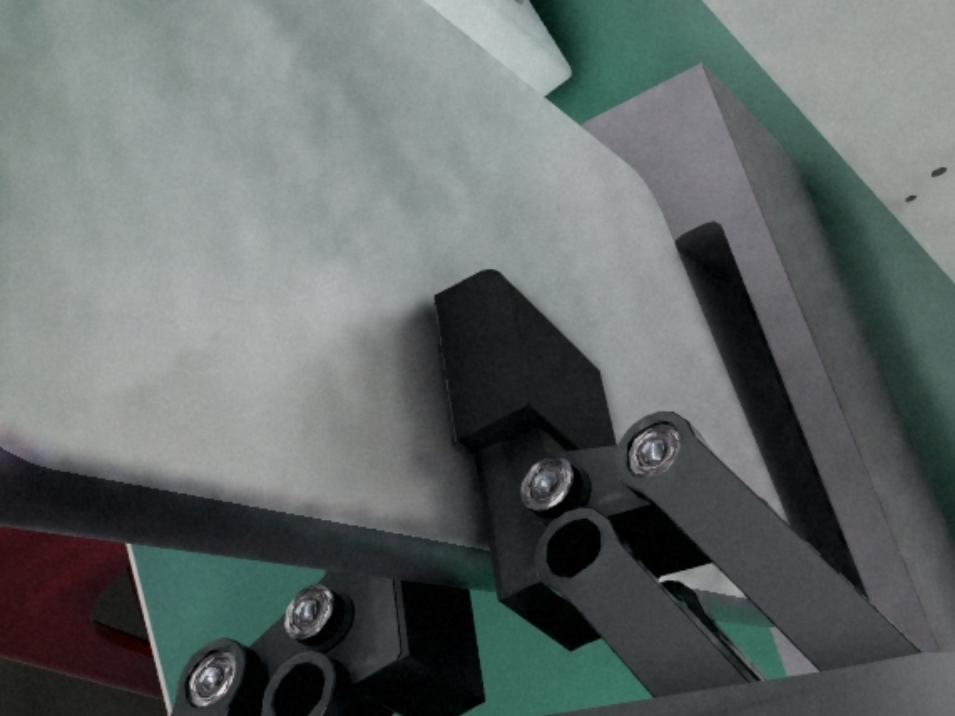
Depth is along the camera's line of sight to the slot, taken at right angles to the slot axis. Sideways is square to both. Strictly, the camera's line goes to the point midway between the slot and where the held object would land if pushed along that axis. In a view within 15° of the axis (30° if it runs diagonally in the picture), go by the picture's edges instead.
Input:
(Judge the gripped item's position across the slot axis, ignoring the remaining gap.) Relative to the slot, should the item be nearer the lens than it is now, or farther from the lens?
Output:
Nearer
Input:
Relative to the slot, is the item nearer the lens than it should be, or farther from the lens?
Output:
Farther
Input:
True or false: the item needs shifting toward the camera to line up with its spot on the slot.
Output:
True
